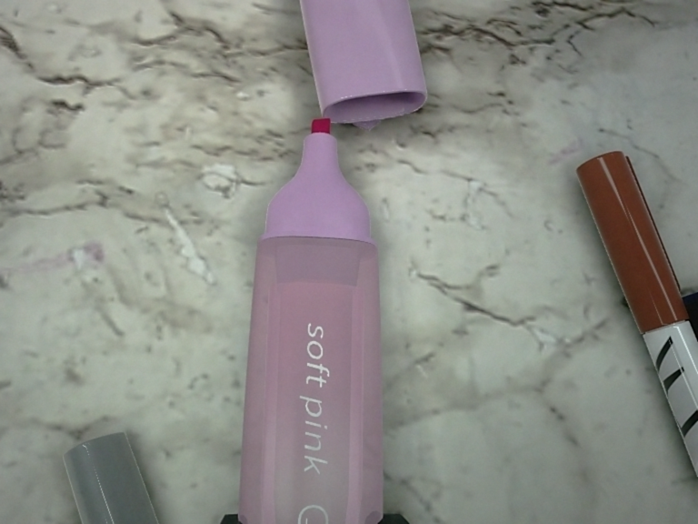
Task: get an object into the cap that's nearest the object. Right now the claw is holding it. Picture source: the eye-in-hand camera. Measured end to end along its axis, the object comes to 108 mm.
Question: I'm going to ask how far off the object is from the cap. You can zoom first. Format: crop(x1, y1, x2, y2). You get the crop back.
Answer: crop(100, 0, 460, 360)
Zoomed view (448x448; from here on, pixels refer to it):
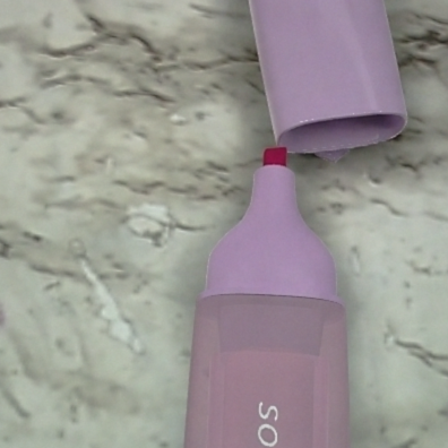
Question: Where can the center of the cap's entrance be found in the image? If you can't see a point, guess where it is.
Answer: [342, 133]
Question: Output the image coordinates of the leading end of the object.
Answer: [275, 146]
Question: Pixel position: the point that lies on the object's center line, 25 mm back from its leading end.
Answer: [271, 275]
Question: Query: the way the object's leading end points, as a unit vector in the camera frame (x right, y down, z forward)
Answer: [0.01, -0.94, 0.35]
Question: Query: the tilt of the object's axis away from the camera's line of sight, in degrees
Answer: 58
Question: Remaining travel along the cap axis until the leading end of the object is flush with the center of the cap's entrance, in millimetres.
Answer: 0.5 mm
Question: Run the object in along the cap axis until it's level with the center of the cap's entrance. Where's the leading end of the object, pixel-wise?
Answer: [274, 143]
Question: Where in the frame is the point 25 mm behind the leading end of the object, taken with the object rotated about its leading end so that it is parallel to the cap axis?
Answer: [300, 281]
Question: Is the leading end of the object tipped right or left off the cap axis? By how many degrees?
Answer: 10 deg right
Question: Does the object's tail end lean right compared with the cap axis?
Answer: No
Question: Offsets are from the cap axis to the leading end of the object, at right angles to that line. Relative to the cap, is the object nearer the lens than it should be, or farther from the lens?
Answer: Nearer
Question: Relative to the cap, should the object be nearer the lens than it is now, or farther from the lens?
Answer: Farther
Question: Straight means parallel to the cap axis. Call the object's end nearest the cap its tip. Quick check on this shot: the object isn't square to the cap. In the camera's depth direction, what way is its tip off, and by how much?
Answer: Away from the camera, 10°
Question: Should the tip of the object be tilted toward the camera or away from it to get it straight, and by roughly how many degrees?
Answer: Toward the camera, 10°
